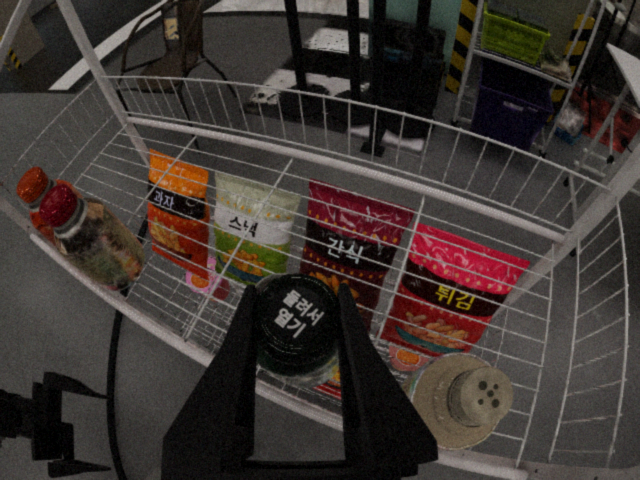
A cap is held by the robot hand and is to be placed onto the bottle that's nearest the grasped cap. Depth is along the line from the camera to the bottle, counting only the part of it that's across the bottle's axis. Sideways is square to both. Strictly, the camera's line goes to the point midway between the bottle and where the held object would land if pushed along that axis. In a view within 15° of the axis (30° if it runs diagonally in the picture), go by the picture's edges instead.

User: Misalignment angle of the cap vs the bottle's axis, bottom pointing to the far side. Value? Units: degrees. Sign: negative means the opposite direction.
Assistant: 4

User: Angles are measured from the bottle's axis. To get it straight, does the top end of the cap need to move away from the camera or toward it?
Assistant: Away

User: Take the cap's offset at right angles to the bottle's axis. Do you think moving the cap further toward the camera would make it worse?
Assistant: Yes

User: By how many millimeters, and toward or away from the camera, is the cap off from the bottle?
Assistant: 18.7 mm toward the camera.

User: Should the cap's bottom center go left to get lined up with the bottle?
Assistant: Yes

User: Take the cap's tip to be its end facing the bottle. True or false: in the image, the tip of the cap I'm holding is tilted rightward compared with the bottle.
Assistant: False

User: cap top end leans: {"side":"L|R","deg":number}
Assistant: {"side":"R","deg":6}
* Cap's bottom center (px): [296, 323]
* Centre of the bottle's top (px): [278, 301]
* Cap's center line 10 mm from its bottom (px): [296, 317]
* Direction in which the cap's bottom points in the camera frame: [-0.06, 0.49, 0.87]
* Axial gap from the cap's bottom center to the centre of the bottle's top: 12.2 mm
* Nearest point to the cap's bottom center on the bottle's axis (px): [273, 292]
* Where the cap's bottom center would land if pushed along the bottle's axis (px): [300, 330]
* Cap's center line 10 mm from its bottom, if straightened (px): [293, 317]
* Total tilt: 7°
